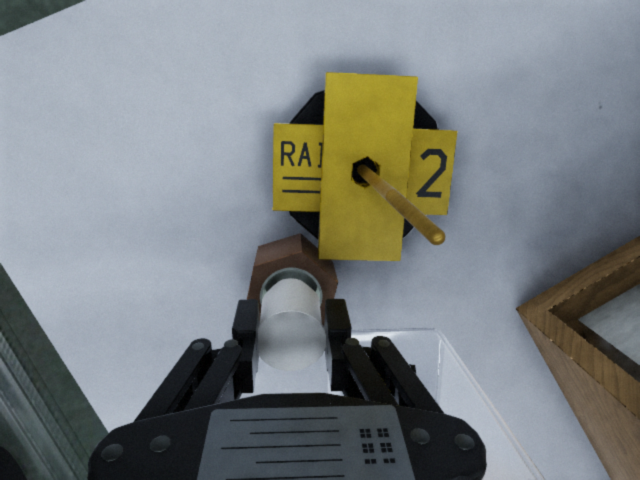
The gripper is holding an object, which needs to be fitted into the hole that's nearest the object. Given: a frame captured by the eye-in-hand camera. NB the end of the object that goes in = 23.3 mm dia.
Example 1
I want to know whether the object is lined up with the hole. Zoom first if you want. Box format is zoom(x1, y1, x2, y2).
zoom(240, 240, 350, 350)
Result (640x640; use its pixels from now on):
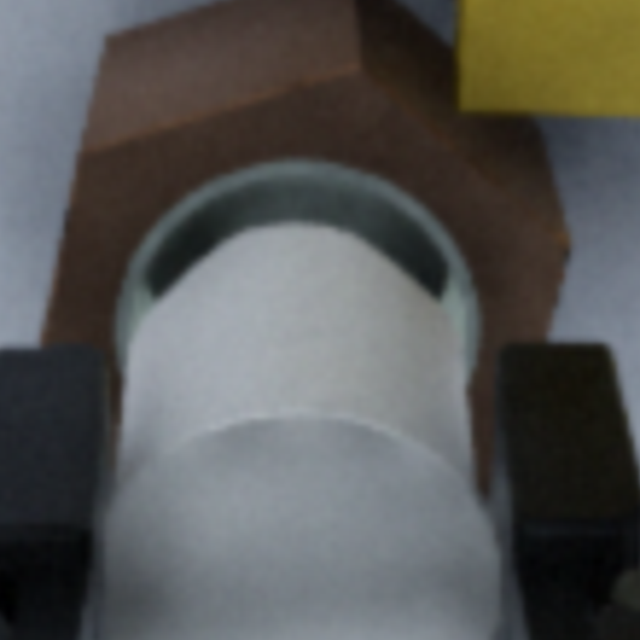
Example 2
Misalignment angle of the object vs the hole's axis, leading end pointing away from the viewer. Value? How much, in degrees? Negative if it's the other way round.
-7
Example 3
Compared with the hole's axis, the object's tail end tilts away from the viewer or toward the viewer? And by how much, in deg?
Away, 7°
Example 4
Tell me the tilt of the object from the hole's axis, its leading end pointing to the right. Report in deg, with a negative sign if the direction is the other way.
0
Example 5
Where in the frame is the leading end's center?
[296, 372]
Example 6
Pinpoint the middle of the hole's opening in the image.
[298, 331]
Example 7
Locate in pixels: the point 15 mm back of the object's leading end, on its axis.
[295, 492]
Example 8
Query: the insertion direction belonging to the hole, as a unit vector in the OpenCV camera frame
[-0.06, -0.28, 0.96]
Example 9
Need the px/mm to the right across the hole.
13.9
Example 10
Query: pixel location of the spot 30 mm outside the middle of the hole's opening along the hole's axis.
[299, 528]
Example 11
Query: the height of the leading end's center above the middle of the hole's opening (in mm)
6 mm
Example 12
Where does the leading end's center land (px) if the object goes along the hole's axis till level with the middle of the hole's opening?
[296, 337]
